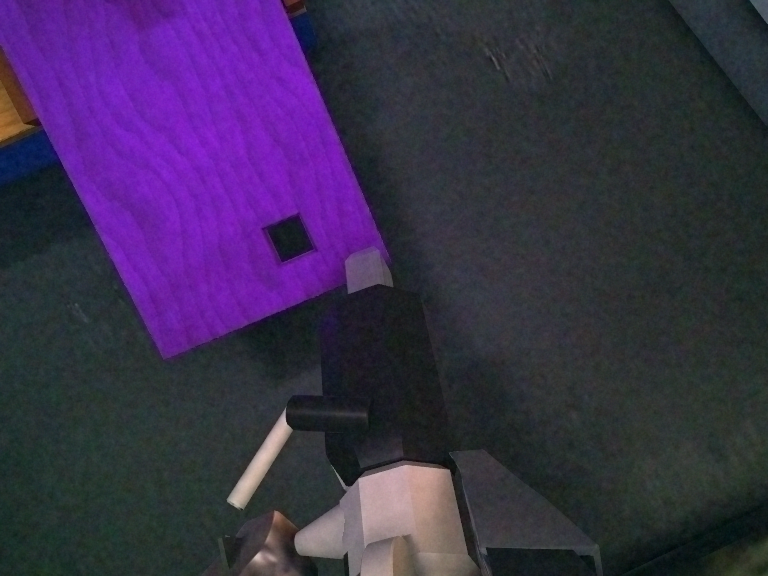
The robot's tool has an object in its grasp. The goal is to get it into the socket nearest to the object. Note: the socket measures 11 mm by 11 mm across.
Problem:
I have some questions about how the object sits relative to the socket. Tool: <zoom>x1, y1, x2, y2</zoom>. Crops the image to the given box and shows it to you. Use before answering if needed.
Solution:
<zoom>160, 50, 500, 390</zoom>
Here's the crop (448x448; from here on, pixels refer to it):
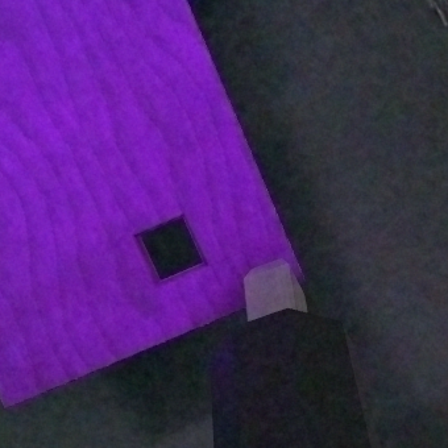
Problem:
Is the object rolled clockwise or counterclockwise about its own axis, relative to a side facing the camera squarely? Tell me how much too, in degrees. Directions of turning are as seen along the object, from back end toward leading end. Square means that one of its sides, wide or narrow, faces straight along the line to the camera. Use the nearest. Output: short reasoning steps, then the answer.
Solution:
Across its leading end, its midline runs from [254, 280] to [290, 267]
Square to the camera, that would run from [253, 277] to [291, 271]
So it's rolled about 15° counterclockwise
=> counterclockwise, 15°
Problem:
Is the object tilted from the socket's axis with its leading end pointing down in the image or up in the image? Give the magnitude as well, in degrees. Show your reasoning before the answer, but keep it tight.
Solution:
Leading end at [272, 274]
30 mm back along its center line: [288, 384]
If it were straight, that would be at [271, 296]
The difference has a component of 94.6 px down in the image
At about 5.54 px/mm, that's 94.6 / 5.54 = 17.1 mm
Its back end leans asin(17.1 / 30) = 35° that way, so its leading end points up in the image
=> up, 35°
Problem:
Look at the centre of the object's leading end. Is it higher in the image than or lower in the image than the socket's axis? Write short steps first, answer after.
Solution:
Leading end at [272, 274], socket at [169, 250]
Gap along the axis ≈ 6.0 mm
Pushed straight in, it lands at [272, 270]
Its miss has a component of 20.5 px down in the image
Scale that way ≈ 4.58 px/mm
Offset = 20.5 / 4.58 = 4.5 mm
=> lower
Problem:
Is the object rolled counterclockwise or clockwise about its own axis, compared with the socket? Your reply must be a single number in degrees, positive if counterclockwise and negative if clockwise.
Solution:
0
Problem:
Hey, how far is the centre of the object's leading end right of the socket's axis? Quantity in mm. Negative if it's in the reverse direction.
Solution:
22.3
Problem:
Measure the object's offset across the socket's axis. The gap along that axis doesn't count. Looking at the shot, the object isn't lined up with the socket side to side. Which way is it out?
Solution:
Right
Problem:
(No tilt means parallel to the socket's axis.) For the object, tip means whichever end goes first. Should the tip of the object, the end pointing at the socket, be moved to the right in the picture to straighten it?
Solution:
Yes
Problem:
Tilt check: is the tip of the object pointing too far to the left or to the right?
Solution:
left
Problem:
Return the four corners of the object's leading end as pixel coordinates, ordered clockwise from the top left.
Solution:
[247, 267], [283, 254], [296, 280], [261, 293]
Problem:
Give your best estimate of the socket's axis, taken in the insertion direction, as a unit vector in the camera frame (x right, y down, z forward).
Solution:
[-0.03, -0.18, 0.98]
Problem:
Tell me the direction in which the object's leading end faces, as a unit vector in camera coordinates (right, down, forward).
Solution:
[-0.12, -0.71, 0.70]
